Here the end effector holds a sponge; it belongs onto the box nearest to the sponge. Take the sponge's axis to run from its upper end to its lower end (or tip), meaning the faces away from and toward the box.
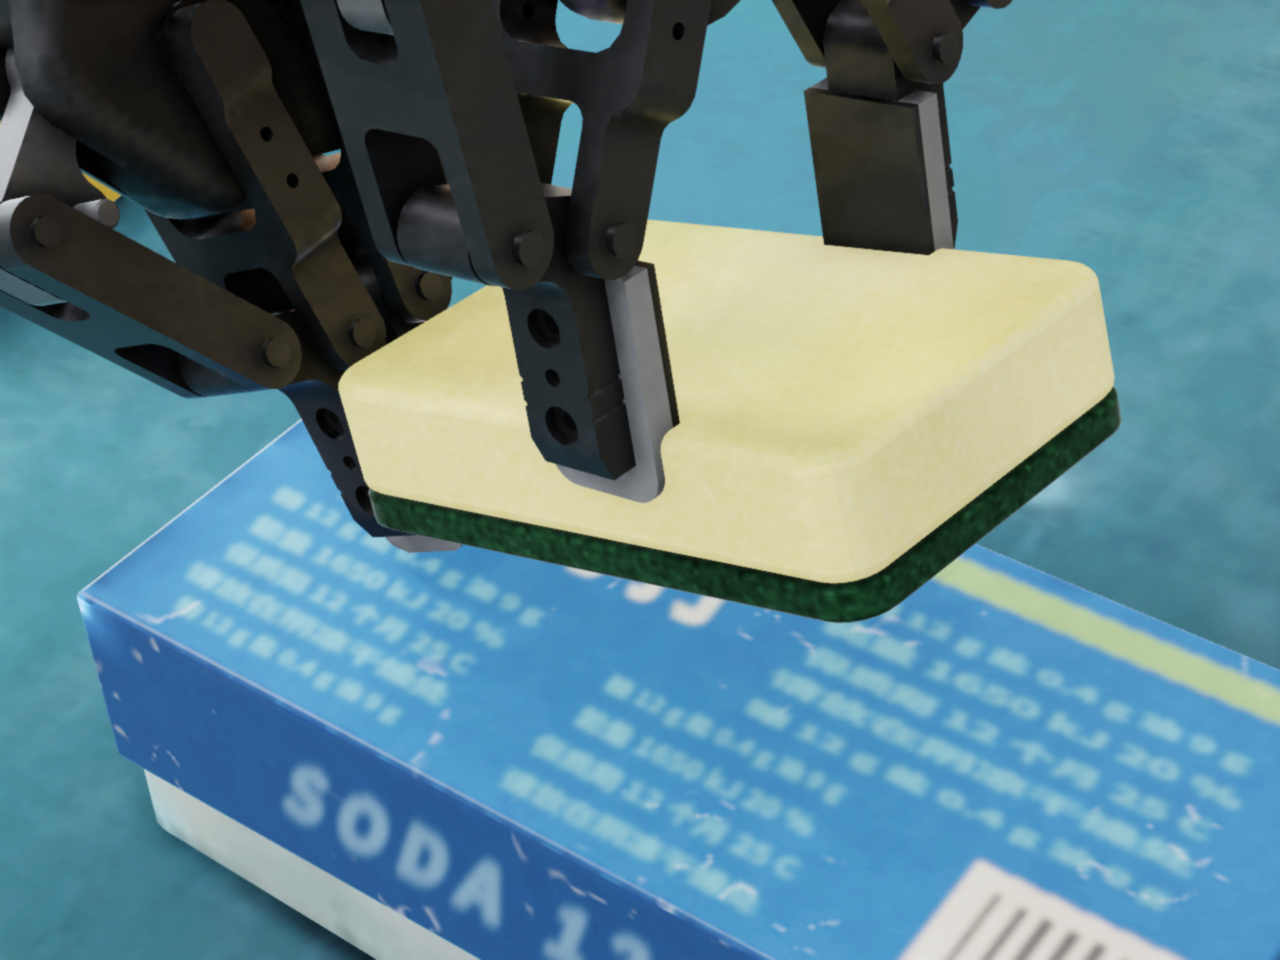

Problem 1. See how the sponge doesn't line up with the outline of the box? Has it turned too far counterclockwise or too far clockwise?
clockwise
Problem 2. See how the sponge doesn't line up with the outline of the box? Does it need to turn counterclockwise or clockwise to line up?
counterclockwise
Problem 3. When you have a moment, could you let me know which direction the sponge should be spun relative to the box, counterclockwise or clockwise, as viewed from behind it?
Counterclockwise
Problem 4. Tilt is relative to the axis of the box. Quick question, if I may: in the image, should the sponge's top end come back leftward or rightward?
It should come back 8° rightward.
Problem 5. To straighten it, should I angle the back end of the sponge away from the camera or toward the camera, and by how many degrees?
Toward the camera, 14 degrees
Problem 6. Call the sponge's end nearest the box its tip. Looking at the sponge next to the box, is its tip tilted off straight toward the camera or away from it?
Its tip is tilted off toward the camera.
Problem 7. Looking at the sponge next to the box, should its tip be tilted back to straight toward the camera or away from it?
Its tip should be tilted back away from the camera.
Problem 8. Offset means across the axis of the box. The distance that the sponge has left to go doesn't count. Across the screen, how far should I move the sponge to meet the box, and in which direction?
4.4 mm to the left
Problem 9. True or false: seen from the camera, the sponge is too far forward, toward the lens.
False
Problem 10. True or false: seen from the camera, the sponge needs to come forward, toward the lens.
True
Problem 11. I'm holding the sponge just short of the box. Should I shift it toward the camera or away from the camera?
I should shift it toward the camera.
